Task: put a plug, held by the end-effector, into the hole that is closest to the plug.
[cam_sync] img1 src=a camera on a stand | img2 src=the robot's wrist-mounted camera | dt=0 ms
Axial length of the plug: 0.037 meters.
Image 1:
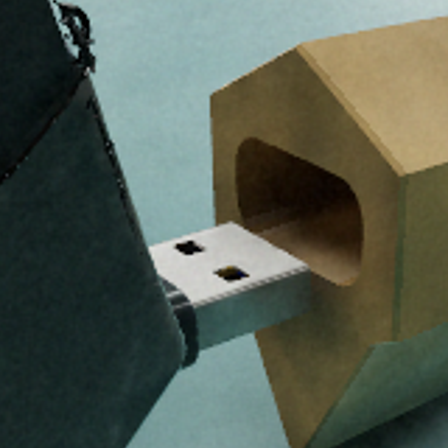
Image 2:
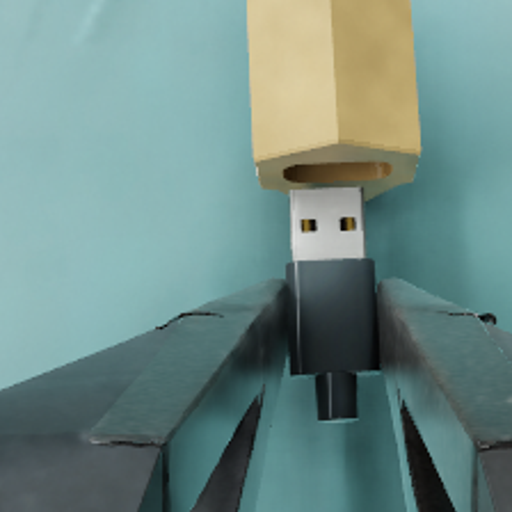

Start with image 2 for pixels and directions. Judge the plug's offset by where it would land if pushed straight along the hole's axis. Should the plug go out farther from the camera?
No
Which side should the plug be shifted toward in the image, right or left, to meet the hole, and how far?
Right, 2.0 mm
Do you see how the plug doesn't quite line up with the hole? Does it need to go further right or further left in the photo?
It needs to go further right.
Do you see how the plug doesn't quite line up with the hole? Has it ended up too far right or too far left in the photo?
It's ended up too far left.
